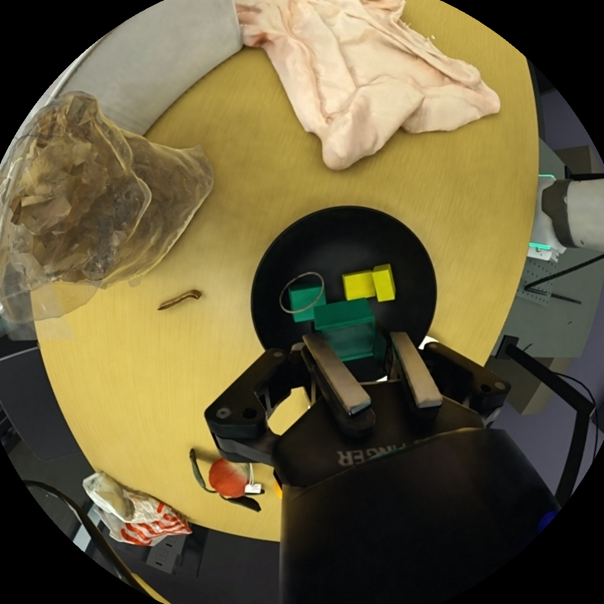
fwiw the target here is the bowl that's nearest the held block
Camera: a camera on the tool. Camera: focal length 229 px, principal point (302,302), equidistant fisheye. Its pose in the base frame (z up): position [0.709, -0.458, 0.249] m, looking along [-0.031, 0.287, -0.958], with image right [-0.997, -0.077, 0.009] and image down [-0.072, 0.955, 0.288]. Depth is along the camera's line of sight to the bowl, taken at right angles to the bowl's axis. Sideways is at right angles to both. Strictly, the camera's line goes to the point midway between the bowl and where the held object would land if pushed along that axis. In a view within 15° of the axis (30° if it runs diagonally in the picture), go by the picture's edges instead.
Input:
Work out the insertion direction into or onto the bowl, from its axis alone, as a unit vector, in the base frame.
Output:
[0.00, 0.00, -1.00]
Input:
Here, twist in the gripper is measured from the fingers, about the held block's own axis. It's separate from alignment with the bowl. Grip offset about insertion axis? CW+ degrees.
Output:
-11.2°
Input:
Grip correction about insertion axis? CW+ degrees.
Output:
+11.2°
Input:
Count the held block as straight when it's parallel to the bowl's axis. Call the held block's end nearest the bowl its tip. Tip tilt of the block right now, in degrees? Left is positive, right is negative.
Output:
-7.6°
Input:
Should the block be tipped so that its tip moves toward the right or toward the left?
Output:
Its tip should move toward the left.
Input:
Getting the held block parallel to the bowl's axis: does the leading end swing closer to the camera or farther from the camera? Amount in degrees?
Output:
Farther, 12.2°
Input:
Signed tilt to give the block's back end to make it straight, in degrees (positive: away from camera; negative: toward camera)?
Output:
-12.2°
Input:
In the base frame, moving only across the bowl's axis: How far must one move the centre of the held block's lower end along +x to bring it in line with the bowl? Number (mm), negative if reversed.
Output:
-9.5
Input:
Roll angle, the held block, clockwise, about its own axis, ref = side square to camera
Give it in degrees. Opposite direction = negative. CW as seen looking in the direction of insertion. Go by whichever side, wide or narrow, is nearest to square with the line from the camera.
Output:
4.8
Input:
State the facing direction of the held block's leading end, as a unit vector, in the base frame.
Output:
[0.02, -0.25, -0.97]
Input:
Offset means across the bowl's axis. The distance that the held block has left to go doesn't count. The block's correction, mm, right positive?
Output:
11.4 mm
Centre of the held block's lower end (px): (342,320)
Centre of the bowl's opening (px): (351,308)
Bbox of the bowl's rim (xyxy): [253, 208, 435, 387]
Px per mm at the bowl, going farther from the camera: 1.1
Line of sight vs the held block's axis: 37.1°
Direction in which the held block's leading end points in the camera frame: [0.00, -0.52, 0.86]
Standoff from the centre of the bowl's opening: 13.4 mm
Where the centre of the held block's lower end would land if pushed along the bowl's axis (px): (339,314)
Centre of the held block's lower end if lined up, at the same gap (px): (355,314)
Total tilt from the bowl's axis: 14.3°
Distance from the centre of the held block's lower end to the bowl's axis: 11.4 mm
